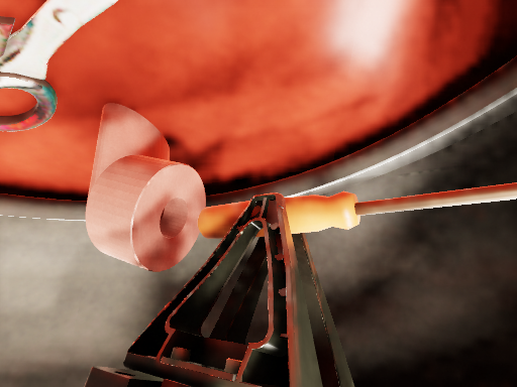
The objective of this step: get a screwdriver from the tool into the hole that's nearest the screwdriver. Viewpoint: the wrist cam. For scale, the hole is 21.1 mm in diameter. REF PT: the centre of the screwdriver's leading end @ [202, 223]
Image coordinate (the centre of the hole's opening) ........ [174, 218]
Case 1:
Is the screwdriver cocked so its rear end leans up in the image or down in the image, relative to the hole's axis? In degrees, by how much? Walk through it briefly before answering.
Leading end at [202, 223]
50 mm back along its center line: [293, 214]
If it were straight, that would be at [296, 249]
The difference has a component of 32.4 px up in the image
At about 2.29 px/mm, that's 32.4 / 2.29 = 14.1 mm
Its rear end leans asin(14.1 / 50) = 16° that way, so its leading end points down in the image
=> up, 16°
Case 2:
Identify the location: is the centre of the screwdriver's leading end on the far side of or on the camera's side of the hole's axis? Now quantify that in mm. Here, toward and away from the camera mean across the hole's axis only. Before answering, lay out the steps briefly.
Leading end at [202, 223], hole at [174, 218]
Gap along the axis ≈ 12.9 mm
Pushed straight in, it lands at [182, 217]
Its miss has a component of 7.5 px away from the camera
Scale that way ≈ 1.17 px/mm
Offset = 7.5 / 1.17 = 6.4 mm
=> far side, 6.4 mm
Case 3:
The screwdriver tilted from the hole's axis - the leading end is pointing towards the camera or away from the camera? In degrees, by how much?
away, 11°
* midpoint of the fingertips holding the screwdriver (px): [277, 206]
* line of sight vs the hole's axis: 53°
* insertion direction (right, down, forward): [-0.90, -0.20, 0.39]
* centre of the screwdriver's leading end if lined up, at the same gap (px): [195, 224]
